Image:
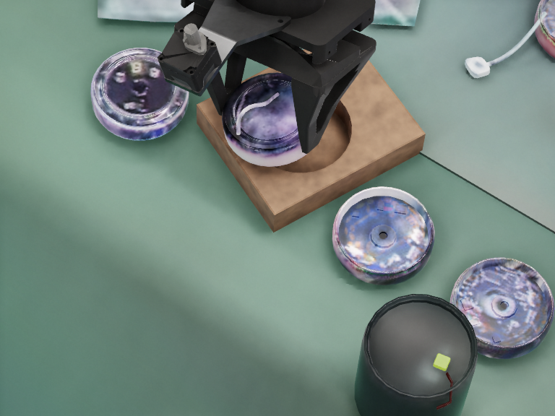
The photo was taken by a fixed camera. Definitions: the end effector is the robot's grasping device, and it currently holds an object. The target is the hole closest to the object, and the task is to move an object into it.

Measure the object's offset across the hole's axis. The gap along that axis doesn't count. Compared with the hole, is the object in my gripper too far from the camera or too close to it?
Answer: It's too close to the camera.
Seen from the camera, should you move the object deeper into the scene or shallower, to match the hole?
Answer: Deeper
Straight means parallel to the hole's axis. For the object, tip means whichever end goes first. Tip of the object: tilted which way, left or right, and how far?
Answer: 10° to the right
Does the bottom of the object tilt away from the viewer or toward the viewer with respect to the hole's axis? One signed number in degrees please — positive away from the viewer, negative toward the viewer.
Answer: -5
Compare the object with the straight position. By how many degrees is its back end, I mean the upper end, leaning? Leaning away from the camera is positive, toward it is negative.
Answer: +5°
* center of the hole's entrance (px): (299, 127)
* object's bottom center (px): (274, 127)
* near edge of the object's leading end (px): (271, 167)
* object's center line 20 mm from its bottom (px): (270, 108)
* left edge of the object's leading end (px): (226, 128)
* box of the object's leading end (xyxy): [226, 88, 323, 166]
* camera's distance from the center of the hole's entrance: 116.0 cm
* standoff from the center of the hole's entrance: 8.4 mm
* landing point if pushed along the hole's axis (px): (274, 133)
